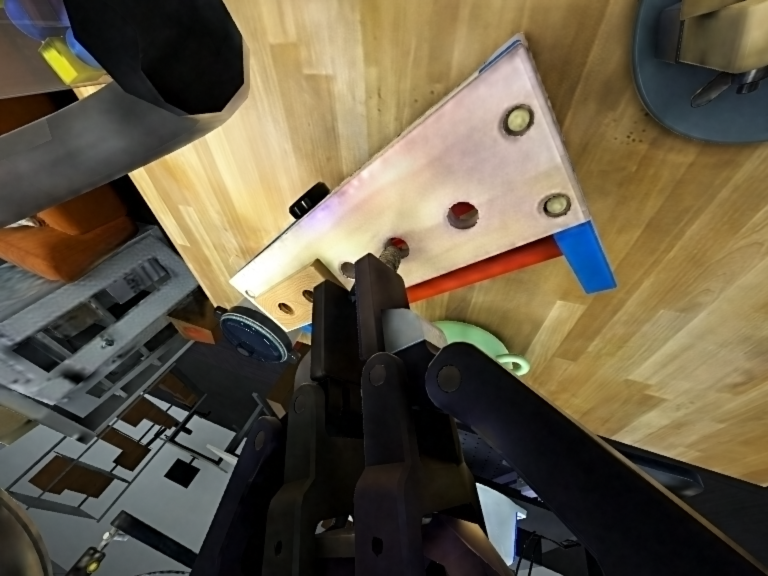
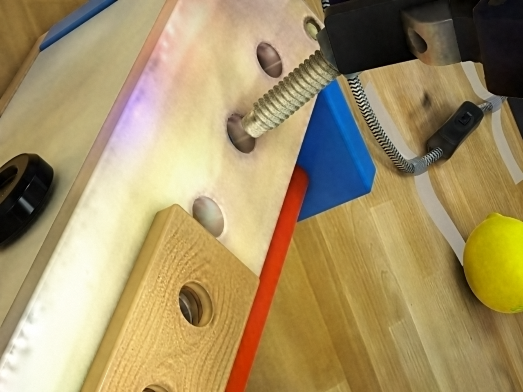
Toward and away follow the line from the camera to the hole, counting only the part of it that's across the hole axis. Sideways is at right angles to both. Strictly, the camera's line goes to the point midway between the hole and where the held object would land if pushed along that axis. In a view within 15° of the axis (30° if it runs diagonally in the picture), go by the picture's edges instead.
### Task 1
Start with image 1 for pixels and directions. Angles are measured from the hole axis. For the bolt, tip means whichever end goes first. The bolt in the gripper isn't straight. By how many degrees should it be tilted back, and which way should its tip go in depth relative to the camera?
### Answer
15°, tip toward the camera
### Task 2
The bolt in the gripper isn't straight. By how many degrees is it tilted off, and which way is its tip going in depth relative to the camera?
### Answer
15°, tip away from the camera
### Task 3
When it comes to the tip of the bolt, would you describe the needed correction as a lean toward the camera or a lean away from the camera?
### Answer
Toward
